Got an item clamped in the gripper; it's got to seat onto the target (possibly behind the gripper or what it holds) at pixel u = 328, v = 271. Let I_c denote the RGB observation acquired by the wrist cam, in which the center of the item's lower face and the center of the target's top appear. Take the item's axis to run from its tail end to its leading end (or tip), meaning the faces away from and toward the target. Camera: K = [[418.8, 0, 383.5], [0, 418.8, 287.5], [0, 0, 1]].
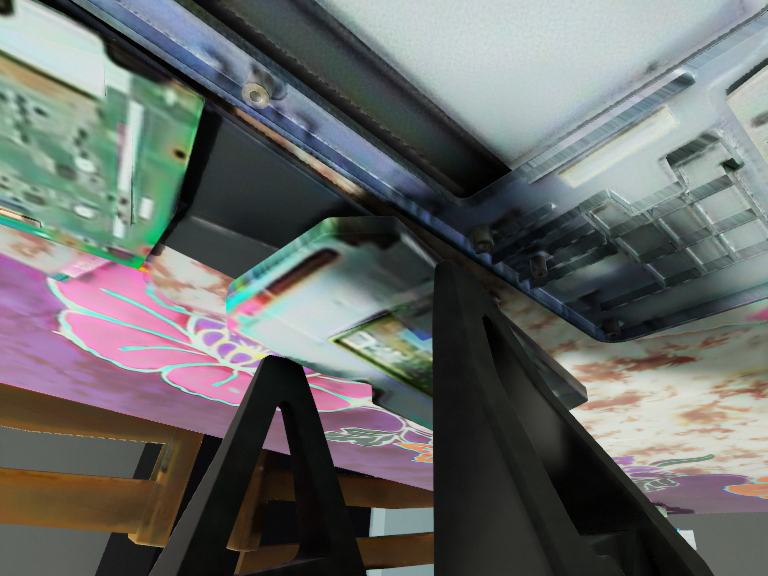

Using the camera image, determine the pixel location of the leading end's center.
(415, 351)
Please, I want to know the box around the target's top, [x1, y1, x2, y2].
[161, 122, 486, 351]
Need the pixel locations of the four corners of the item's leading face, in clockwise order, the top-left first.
(206, 301), (362, 185), (594, 393), (440, 428)
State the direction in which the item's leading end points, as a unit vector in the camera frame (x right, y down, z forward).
[0.09, -0.78, 0.62]
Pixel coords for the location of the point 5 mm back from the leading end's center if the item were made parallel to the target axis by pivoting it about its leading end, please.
(414, 365)
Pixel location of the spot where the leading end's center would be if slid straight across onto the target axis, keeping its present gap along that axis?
(313, 347)
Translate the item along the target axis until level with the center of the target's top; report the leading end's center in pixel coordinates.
(418, 273)
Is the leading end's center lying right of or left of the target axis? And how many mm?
right, 34 mm
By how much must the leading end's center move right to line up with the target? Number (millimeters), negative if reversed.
-34
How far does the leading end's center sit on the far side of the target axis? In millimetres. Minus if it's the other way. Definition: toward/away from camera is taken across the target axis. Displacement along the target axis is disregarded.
-5
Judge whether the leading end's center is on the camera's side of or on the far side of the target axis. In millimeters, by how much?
camera's side, 5 mm
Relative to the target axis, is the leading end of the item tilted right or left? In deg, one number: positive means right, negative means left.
1
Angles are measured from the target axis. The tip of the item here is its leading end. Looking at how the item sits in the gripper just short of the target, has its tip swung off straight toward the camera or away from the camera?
Its tip has swung 4° away from the camera.
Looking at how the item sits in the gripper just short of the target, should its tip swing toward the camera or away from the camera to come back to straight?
Its tip should swing 4° toward the camera.
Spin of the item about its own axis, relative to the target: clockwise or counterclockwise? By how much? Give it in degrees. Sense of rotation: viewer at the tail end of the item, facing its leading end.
clockwise, 4°
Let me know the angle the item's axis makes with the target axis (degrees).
5°
